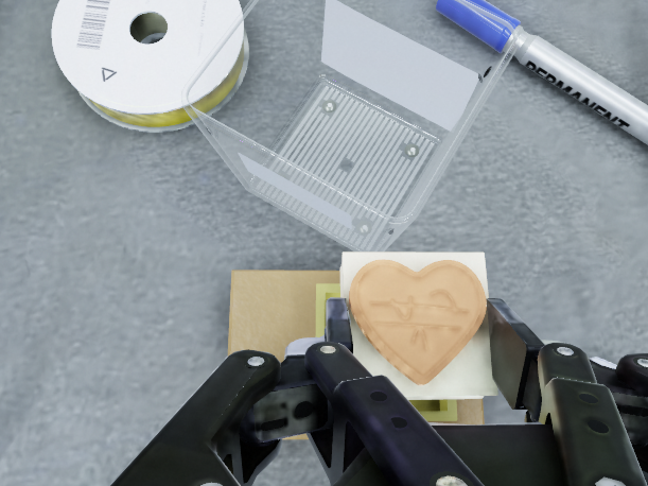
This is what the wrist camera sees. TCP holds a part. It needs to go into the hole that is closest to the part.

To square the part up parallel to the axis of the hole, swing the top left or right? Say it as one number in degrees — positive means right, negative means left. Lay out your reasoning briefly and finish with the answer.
Lower end at (408, 331)
20 mm back along its center line: (419, 319)
If it were straight, that would be at (418, 321)
The difference has a component of 1.0 px right
At about 2.94 px/mm, that's 1.0 / 2.94 = 0.3 mm
Its top leans asin(0.3 / 20) = 1° that way, so its lower end points left
Final answer: -1

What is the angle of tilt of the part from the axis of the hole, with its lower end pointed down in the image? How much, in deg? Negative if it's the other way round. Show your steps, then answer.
Lower end at (408, 331)
20 mm back along its center line: (419, 319)
If it were straight, that would be at (418, 321)
The difference has a component of 2.1 px up in the image
At about 2.91 px/mm, that's 2.1 / 2.91 = 0.7 mm
Its top leans asin(0.7 / 20) = 2° that way, so its lower end points down in the image
Final answer: 2

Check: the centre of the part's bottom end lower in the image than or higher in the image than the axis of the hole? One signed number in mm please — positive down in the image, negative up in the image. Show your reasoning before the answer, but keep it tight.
Lower end at (408, 331), hole at (384, 350)
Gap along the axis ≈ 27.3 mm
Pushed straight in, it lands at (397, 342)
Its miss has a component of 8.0 px up in the image
Scale that way ≈ 2.29 px/mm
Offset = 8.0 / 2.29 = 3.5 mm
Final answer: -3.5

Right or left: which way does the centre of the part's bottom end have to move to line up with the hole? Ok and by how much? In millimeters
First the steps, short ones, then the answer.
Lower end at (408, 331), hole at (384, 350)
Gap along the axis ≈ 27.3 mm
Pushed straight in, it lands at (397, 342)
Its miss has a component of 13.1 px right
Scale that way ≈ 2.3 px/mm
Offset = 13.1 / 2.3 = 5.7 mm
Final answer: Left, 5.7 mm

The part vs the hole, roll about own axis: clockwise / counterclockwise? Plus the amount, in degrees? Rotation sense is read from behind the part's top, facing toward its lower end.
Counterclockwise, 1°

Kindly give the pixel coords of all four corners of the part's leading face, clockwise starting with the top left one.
(339, 268), (469, 268), (481, 399), (342, 400)

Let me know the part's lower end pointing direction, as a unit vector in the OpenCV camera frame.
[-0.04, 0.26, 0.97]

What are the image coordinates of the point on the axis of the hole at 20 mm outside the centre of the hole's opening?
(391, 343)

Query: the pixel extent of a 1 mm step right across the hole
2.3
